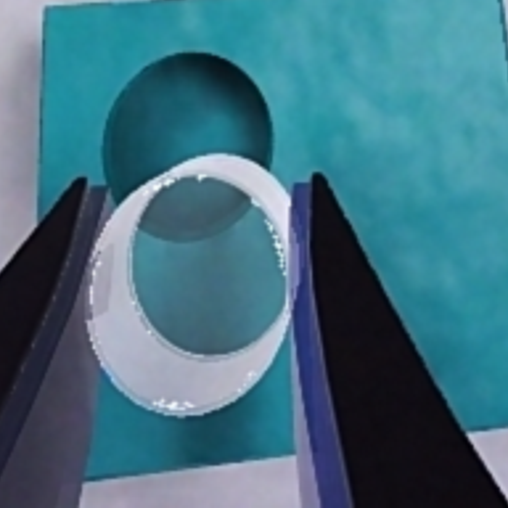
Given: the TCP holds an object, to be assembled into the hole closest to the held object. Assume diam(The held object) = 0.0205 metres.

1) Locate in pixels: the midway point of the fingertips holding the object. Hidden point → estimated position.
(204, 218)
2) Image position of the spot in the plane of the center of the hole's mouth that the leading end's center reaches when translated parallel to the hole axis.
(215, 241)
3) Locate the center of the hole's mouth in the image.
(188, 143)
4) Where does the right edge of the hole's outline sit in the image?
(273, 143)
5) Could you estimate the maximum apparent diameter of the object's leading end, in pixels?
209 px
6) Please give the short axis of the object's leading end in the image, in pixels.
177 px
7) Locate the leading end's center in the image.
(215, 254)
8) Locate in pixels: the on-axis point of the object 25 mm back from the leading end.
(188, 287)
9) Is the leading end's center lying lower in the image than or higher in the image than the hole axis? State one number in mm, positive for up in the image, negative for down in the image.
-10.8
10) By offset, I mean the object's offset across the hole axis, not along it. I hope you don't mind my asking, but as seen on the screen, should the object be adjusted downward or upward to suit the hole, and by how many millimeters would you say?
Upward, 10.8 mm
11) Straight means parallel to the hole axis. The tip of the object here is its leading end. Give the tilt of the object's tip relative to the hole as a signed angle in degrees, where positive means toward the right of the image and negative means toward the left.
+5.4°
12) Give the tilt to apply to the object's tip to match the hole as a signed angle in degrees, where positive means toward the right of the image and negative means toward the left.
-5.4°
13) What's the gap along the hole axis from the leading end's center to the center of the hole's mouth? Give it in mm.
Can't tell exactly when looking along the axis: probably 0 to 10 mm. A side view would help.
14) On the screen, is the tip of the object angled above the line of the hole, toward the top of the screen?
No
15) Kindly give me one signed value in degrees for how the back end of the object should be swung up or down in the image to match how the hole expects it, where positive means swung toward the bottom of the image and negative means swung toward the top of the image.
+3.5°
